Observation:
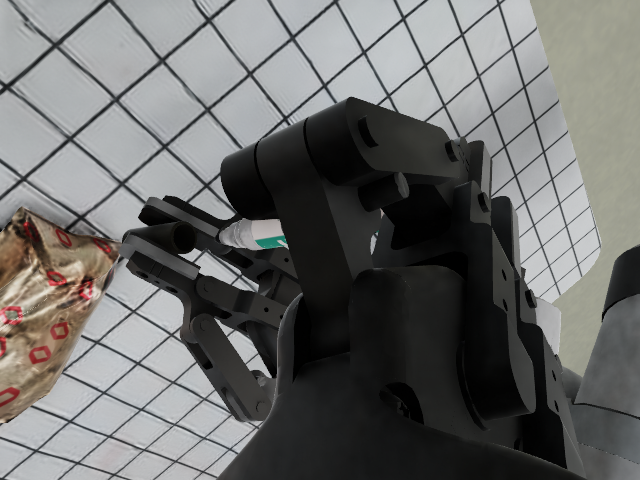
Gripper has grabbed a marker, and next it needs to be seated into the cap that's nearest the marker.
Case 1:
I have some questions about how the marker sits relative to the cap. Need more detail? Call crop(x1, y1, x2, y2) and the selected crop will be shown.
crop(160, 200, 270, 310)
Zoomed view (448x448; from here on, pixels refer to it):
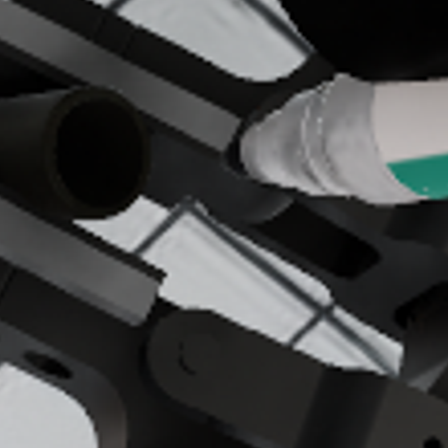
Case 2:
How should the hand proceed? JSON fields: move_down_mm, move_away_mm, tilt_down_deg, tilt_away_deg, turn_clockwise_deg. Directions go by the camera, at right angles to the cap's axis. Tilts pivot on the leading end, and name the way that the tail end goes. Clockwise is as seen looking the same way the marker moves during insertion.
{"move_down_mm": -2.0, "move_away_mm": -3.0, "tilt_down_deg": 3, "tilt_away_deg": 5, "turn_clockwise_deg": 0}
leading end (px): (222, 160)
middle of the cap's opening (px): (100, 152)
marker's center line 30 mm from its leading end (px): (389, 129)
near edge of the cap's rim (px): (55, 156)
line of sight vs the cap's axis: 38°
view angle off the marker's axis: 36°
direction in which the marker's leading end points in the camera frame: [-0.71, 0.11, 0.70]
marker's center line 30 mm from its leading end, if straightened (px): (407, 145)
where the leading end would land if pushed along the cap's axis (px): (122, 167)
